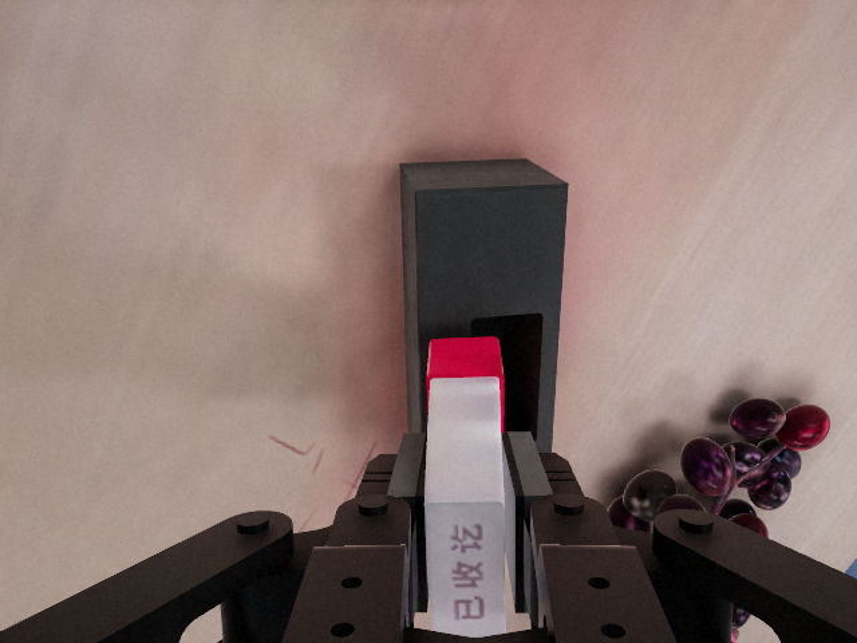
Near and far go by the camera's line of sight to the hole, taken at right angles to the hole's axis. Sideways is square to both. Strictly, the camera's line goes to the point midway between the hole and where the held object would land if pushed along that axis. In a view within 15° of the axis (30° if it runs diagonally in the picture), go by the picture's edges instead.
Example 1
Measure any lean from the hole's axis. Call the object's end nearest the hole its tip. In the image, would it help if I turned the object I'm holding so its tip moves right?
No
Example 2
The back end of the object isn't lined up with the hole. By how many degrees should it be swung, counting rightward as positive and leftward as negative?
+9°
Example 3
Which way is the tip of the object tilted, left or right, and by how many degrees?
Right, 9 degrees
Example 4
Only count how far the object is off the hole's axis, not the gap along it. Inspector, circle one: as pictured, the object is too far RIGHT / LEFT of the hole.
Left
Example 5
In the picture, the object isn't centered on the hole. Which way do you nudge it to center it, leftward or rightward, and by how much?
Rightward, 11.9 mm
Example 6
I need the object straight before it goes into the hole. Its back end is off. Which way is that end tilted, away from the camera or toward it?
Toward the camera.
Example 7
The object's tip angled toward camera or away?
away
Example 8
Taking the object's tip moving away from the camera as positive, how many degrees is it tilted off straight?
4°
